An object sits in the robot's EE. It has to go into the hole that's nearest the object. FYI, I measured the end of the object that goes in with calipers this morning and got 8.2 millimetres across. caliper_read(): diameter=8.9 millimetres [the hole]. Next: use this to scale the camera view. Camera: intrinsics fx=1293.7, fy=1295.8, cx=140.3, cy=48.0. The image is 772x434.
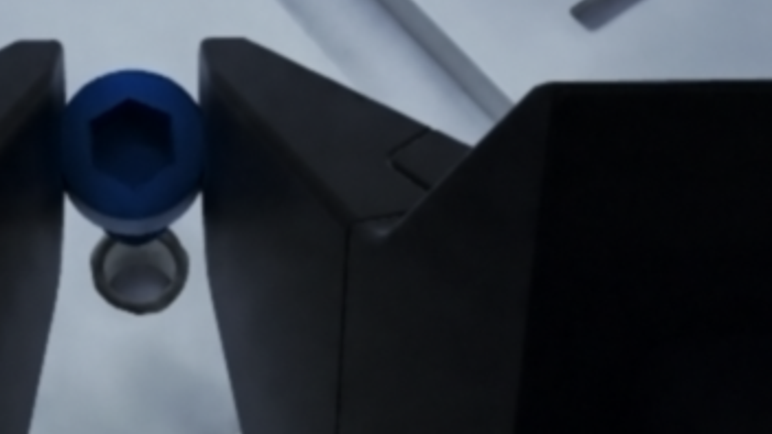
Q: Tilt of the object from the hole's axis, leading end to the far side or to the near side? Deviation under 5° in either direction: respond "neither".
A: Far side

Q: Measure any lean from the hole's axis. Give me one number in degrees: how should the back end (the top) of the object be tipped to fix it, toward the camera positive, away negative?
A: -15°

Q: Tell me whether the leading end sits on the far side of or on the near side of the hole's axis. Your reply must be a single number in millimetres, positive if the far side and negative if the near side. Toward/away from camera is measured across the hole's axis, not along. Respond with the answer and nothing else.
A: -6.3

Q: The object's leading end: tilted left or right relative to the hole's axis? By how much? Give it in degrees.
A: 0°
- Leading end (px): [134, 205]
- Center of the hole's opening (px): [139, 266]
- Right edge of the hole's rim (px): [175, 264]
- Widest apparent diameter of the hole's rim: 72 px
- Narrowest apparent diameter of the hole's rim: 67 px
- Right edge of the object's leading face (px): [174, 204]
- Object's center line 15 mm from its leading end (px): [133, 175]
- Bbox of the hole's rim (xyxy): [103, 233, 175, 299]
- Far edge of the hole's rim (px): [137, 232]
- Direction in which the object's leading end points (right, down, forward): [0.00, 0.30, 0.95]
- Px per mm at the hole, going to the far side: 7.5
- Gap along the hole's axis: 30.2 mm
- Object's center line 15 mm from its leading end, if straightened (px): [130, 135]
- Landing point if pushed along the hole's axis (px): [139, 313]
